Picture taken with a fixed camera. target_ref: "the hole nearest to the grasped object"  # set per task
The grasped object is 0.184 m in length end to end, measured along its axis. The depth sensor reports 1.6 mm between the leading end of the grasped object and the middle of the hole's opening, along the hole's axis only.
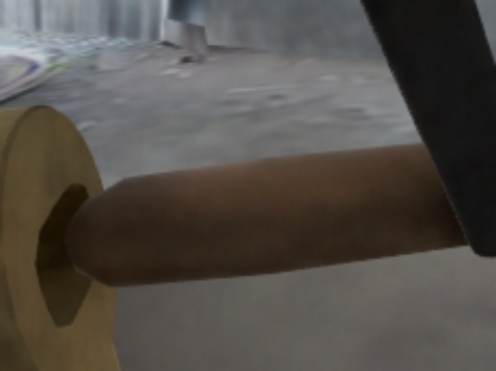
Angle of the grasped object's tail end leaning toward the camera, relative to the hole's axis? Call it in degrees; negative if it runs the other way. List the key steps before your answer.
Leading end at (85, 234)
50 mm back along its center line: (409, 196)
If it were straight, that would be at (406, 202)
The difference has a component of 5.2 px toward the camera
At about 1.29 px/mm, that's 5.2 / 1.29 = 4.0 mm
Its tail end leans asin(4.0 / 50) = 5° that way, so its leading end points away from the camera
Final answer: 5
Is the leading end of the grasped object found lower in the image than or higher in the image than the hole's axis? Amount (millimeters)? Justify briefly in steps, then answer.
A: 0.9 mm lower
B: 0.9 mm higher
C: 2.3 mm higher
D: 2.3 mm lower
Leading end at (85, 234), hole at (72, 250)
Gap along the axis ≈ 1.6 mm
Pushed straight in, it lands at (74, 235)
Its miss has a component of 15.0 px up in the image
Scale that way ≈ 6.54 px/mm
Offset = 15.0 / 6.54 = 2.3 mm
Final answer: C
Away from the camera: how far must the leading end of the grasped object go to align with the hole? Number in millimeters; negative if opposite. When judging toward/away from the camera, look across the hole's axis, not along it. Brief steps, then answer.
Leading end at (85, 234), hole at (72, 250)
Gap along the axis ≈ 1.6 mm
Pushed straight in, it lands at (74, 235)
Its miss has a component of 3.8 px away from the camera
Scale that way ≈ 2.41 px/mm
Offset = 3.8 / 2.41 = 1.6 mm
Final answer: -1.6
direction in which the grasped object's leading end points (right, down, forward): [-0.99, 0.11, 0.06]
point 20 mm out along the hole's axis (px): (203, 237)
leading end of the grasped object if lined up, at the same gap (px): (83, 249)
